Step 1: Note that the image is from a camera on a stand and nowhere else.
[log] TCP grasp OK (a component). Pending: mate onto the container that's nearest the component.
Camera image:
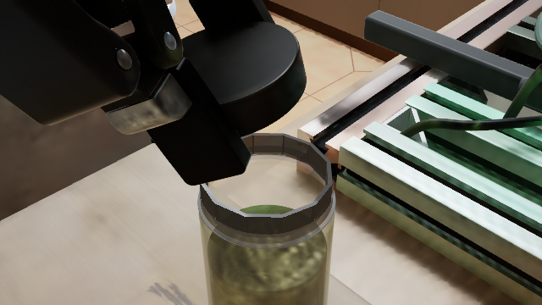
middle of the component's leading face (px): x=229, y=93
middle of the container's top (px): x=265, y=171
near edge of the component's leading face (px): x=229, y=141
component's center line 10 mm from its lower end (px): x=221, y=67
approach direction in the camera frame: [0.00, 0.79, 0.62]
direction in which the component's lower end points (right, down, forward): [0.21, 0.76, 0.61]
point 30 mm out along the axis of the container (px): x=265, y=95
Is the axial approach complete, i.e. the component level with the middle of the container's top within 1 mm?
no
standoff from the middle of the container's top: 23.5 mm
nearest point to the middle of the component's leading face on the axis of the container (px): x=265, y=113
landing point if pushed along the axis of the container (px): x=232, y=151
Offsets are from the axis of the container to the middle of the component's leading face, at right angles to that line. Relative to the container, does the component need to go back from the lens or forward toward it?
Forward toward the lens, 11.8 mm.
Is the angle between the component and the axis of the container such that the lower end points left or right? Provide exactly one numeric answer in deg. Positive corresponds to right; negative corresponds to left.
12.2
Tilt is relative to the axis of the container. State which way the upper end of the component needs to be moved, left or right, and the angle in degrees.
Right, 12.2 degrees
